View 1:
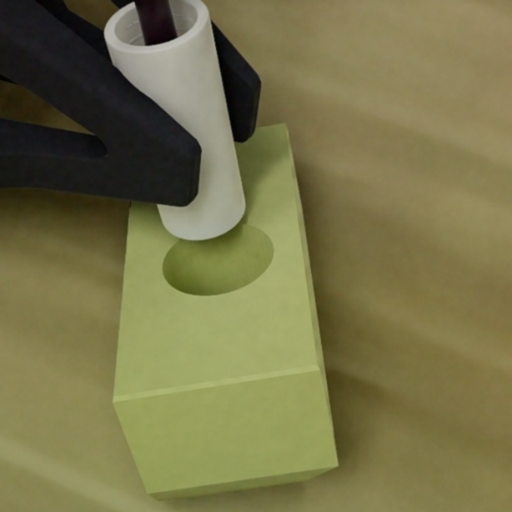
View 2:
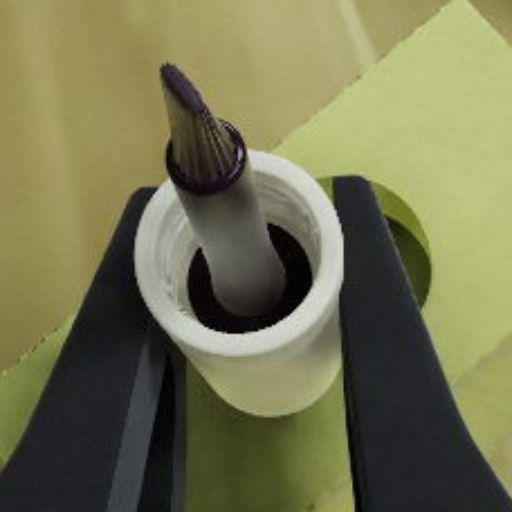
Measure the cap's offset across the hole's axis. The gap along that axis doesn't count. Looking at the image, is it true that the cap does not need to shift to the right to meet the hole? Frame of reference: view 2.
No
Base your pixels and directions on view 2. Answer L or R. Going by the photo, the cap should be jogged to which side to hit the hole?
R
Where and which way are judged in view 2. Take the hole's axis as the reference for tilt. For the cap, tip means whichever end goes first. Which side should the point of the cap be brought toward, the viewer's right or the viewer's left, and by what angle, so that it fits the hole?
The viewer's right, 4°
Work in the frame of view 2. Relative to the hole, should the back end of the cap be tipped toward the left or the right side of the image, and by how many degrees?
Toward the left side, 4 degrees
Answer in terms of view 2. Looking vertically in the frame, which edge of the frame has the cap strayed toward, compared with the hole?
The bottom edge
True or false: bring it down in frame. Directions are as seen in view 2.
False
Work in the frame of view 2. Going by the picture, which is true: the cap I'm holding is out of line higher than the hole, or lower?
lower
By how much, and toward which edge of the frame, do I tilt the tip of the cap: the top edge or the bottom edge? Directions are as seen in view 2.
4° toward the top edge
